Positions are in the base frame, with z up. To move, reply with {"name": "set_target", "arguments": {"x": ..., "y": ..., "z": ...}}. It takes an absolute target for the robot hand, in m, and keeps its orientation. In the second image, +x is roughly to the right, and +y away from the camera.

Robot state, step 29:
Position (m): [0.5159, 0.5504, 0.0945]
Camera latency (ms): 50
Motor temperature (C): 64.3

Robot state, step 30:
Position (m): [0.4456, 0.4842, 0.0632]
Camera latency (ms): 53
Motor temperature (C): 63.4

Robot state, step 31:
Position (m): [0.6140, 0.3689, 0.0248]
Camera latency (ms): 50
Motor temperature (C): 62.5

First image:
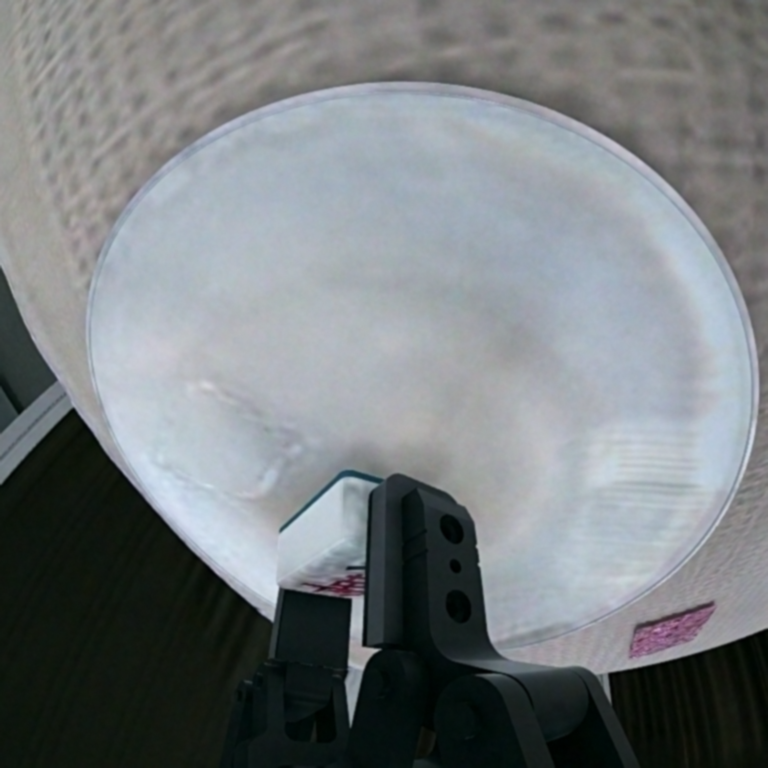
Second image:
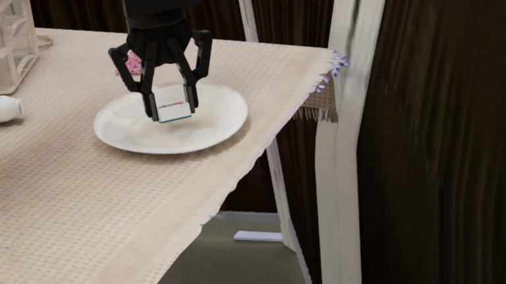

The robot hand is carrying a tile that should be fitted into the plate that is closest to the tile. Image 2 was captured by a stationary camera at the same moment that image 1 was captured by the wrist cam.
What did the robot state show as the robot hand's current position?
[0.6140, 0.3689, 0.0248]
